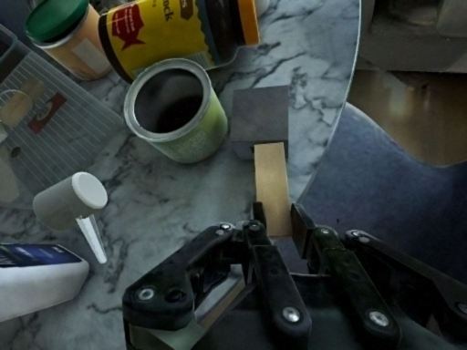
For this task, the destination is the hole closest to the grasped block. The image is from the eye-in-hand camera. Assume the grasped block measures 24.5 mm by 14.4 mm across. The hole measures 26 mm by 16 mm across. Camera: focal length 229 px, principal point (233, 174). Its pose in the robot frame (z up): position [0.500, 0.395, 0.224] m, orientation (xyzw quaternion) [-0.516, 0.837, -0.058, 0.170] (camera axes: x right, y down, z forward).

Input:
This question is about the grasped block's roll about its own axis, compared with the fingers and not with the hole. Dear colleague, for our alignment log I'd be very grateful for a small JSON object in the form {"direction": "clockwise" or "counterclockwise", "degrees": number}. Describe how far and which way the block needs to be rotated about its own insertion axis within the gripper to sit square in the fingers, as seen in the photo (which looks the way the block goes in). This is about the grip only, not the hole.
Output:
{"direction": "clockwise", "degrees": 11.4}
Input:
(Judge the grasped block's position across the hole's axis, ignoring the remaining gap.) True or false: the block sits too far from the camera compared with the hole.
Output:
False
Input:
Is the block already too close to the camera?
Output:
Yes
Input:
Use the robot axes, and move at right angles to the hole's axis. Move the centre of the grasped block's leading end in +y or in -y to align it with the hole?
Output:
+y
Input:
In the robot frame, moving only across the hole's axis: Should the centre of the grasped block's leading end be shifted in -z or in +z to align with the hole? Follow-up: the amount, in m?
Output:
Can't tell exactly from this view: somewhere between 0.0210 m -z and 0.0110 m -z. A closer look or another angle would help.
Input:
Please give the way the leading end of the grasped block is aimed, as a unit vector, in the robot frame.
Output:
[0.91, -0.39, -0.12]
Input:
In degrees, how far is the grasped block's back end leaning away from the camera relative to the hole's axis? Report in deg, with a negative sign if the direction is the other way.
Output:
-7.2
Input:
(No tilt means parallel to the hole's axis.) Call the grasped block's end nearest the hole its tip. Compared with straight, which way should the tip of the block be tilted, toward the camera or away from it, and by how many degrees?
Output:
Toward the camera, 7.2°
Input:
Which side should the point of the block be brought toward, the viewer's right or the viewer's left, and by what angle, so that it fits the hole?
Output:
The viewer's right, 4.7°
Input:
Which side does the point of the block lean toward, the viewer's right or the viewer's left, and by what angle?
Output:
The viewer's left, 4.7°
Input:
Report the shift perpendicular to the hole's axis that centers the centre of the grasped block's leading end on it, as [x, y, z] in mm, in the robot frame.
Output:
[2.3, 4.2, -14.3]
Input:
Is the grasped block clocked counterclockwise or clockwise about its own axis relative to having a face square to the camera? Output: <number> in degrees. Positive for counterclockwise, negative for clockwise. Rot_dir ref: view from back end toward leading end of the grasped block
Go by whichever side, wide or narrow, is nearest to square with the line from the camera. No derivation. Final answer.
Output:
-0.1
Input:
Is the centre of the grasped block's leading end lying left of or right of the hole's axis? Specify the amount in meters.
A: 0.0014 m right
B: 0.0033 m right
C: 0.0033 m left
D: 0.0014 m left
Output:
B
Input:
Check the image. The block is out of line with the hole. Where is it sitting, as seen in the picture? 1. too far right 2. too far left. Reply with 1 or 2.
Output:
1
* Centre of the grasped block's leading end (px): (268, 147)
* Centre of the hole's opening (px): (264, 149)
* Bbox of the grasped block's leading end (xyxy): [253, 141, 283, 152]
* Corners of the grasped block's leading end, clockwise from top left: (253, 144), (283, 141), (283, 150), (255, 152)
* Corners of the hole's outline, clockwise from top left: (249, 146), (278, 145), (279, 152), (252, 153)
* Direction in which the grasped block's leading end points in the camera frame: [0.00, -0.92, 0.39]
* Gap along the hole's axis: 0.0039 m
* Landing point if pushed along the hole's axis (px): (268, 143)
